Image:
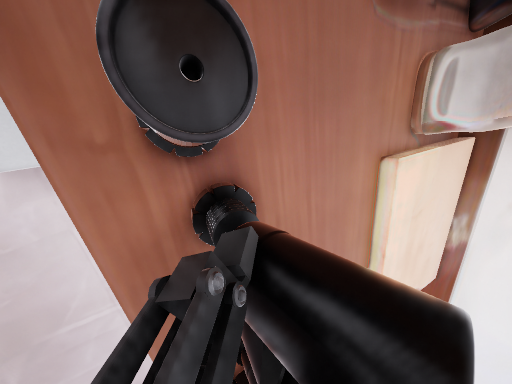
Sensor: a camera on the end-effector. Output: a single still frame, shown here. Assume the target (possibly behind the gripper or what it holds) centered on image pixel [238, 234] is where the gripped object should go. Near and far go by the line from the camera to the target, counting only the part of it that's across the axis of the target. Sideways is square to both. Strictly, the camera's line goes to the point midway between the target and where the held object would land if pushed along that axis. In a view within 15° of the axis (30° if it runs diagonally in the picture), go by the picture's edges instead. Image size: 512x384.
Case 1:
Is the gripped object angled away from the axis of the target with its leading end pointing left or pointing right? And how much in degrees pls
Left, 16°
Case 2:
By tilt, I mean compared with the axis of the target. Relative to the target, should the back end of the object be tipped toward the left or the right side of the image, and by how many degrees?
Toward the left side, 16 degrees
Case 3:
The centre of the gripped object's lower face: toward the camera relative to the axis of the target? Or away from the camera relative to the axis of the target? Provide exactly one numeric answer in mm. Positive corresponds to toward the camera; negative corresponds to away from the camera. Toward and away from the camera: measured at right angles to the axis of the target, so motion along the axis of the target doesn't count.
0
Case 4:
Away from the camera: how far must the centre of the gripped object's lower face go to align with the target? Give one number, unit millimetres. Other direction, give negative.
0
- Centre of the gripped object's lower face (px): [248, 258]
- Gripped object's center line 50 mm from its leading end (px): [338, 322]
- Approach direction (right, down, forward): [-0.41, -0.24, 0.88]
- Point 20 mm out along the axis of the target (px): [249, 250]
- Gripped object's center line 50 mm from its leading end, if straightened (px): [310, 358]
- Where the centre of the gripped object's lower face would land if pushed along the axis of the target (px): [235, 237]
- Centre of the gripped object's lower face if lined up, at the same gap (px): [252, 254]
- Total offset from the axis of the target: 3 mm
